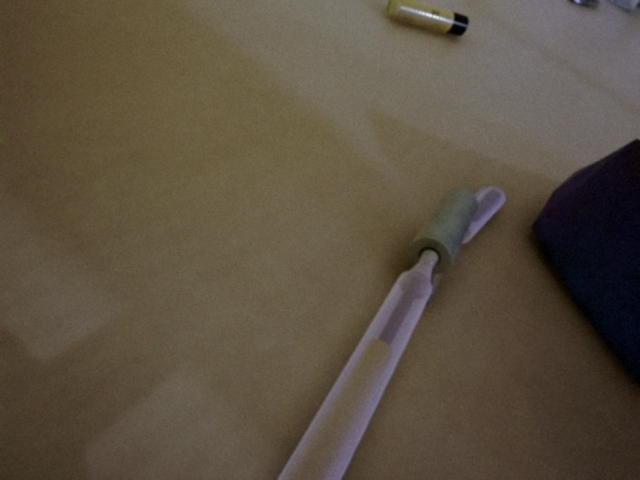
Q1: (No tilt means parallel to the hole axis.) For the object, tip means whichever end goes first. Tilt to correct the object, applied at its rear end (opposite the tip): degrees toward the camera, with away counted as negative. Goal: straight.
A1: -3°
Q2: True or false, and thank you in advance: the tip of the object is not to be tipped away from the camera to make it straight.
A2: True
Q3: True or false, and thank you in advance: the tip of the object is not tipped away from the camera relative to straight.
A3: False
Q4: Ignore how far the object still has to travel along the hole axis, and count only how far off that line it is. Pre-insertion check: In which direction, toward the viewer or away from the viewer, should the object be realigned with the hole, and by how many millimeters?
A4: Away from the viewer, 1.8 mm
